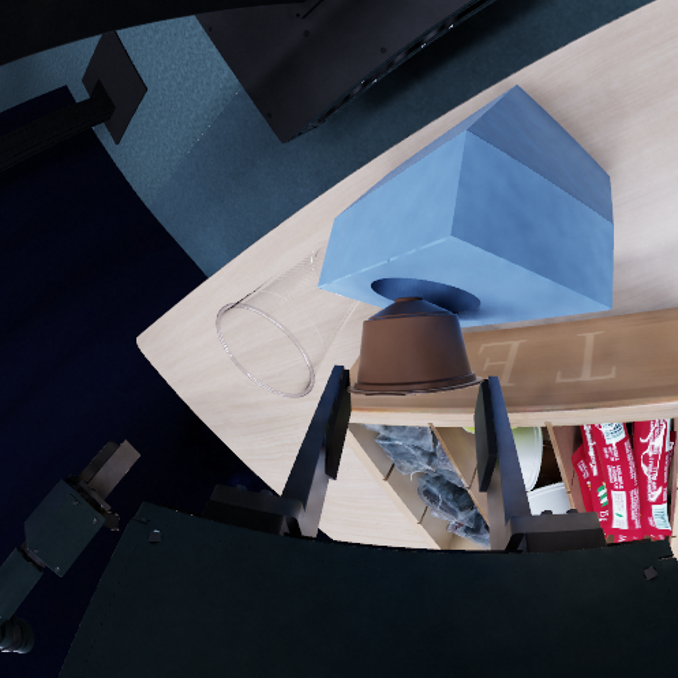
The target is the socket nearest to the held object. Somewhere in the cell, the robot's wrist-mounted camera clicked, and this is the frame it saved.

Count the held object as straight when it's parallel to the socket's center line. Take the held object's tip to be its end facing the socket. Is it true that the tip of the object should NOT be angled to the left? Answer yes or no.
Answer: yes

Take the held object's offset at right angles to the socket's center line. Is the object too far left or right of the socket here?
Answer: left

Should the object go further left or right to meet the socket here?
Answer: right

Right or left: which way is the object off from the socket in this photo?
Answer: It's off to the left.

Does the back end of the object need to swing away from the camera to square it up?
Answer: No

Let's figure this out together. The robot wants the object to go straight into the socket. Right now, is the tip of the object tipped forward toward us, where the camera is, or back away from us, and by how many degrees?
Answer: Forward toward us, 9 degrees.

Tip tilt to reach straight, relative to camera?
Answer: 9° away from the camera.
